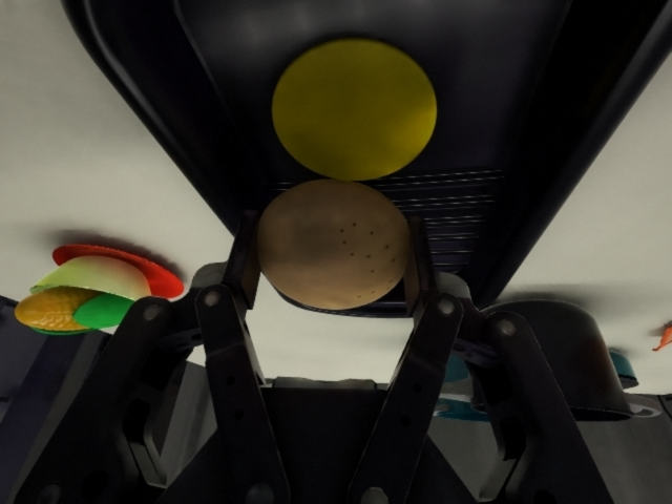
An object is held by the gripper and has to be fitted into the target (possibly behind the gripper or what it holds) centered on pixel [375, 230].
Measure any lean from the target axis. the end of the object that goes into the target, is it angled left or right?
left
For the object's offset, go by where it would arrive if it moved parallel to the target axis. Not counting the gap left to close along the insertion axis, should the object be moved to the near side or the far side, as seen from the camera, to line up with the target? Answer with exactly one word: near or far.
far
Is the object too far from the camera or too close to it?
Too close to the camera, by 2 mm.
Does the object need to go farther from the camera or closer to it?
Farther from the camera, by 2 mm.
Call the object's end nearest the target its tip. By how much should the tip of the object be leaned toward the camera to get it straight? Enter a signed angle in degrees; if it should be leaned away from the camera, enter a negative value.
15°
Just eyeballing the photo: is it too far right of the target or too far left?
It's too far left.
